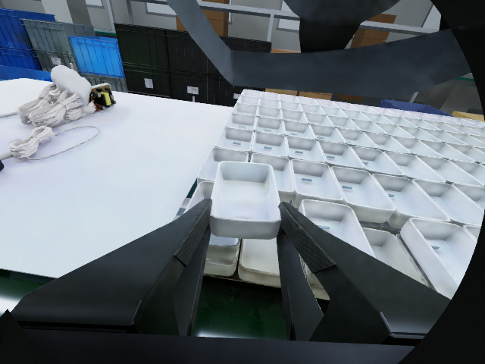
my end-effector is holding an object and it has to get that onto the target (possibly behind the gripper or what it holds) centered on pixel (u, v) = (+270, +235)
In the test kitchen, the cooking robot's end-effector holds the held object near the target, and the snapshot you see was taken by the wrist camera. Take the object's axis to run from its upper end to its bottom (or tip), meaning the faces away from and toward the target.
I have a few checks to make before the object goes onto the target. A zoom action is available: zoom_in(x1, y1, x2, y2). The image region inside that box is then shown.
zoom_in(130, 100, 360, 330)
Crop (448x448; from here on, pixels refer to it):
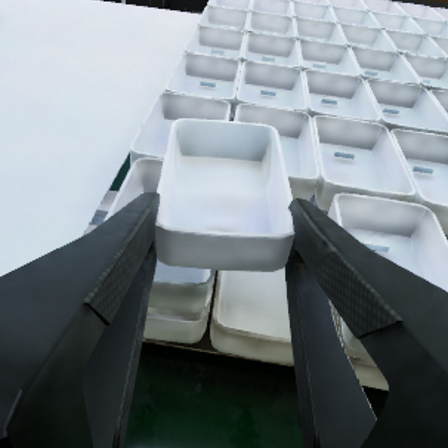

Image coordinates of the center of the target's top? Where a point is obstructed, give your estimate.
x=272, y=264

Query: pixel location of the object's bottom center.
x=220, y=208

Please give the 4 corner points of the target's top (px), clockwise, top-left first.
x=227, y=202, x=318, y=216, x=336, y=351, x=208, y=329

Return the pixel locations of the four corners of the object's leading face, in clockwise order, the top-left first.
x=177, y=158, x=264, y=165, x=279, y=277, x=159, y=270

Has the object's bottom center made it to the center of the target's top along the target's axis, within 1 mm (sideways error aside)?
No

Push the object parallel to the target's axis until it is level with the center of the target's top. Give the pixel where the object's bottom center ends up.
x=214, y=253

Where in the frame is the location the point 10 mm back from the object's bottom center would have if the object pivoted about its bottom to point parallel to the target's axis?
x=223, y=185

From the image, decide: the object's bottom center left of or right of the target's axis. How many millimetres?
21.8 mm left

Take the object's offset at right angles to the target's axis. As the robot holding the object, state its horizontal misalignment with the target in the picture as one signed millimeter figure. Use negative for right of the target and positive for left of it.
+21.8 mm

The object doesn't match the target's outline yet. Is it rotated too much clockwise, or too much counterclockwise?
It's rotated too much counterclockwise.

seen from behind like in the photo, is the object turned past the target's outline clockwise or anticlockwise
anticlockwise

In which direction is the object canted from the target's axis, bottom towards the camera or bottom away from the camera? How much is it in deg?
1° towards
